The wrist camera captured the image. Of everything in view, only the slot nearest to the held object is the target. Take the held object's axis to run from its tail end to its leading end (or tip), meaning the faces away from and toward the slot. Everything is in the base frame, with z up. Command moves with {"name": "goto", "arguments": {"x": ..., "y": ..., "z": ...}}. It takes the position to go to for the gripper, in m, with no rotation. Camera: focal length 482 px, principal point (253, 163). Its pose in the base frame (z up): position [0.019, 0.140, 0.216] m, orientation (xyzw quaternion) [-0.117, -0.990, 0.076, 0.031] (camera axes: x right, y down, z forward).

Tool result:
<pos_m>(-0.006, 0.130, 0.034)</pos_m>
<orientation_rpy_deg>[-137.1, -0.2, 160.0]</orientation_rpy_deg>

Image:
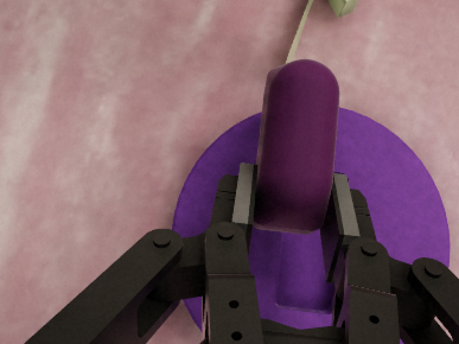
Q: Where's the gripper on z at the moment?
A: 0.034
